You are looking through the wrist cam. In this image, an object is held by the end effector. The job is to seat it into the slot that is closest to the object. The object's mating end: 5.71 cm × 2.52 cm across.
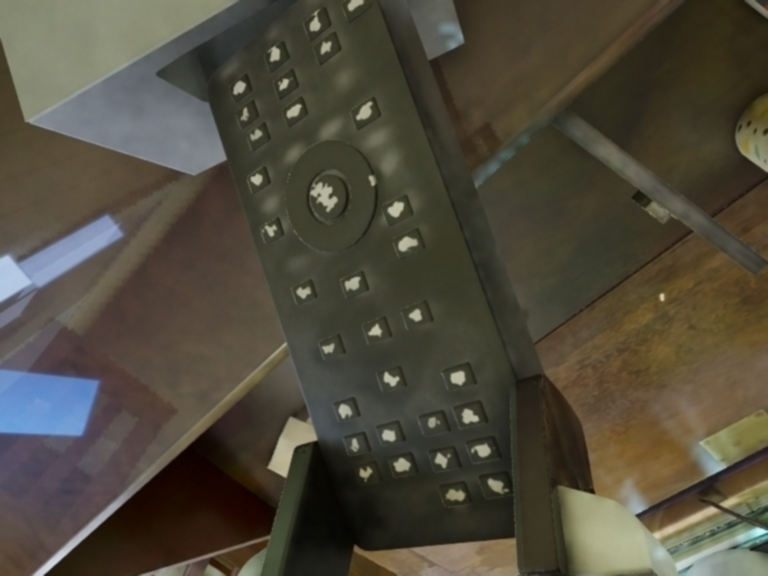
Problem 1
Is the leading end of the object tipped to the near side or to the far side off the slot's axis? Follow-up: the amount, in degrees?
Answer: far side, 1°

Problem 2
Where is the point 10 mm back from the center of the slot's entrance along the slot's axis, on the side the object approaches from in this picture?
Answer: [283, 76]

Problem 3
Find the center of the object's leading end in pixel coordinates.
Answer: [299, 36]

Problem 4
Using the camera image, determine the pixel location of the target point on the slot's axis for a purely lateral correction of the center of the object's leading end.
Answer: [274, 51]

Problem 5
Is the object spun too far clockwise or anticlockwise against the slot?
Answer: anticlockwise

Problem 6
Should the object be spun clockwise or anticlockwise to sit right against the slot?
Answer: clockwise

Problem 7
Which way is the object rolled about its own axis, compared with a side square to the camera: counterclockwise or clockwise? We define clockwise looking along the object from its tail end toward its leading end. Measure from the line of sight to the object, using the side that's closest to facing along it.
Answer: counterclockwise

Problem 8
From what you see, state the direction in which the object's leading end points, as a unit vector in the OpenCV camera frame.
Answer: [-0.33, -0.94, 0.10]

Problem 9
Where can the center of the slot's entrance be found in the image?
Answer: [272, 43]

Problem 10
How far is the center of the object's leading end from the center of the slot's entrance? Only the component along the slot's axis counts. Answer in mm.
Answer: 2 mm

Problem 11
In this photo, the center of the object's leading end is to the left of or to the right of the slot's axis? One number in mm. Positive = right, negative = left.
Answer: 8

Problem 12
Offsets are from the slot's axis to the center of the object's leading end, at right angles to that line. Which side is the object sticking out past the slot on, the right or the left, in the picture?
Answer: right

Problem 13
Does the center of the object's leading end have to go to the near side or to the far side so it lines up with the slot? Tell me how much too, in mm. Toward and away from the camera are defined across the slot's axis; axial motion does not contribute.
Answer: far side, 3 mm

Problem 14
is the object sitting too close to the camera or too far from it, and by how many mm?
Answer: too close to the camera, 3 mm

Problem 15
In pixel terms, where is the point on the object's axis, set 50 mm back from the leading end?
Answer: [358, 207]

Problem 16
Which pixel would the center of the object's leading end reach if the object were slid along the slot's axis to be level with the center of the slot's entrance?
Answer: [297, 28]
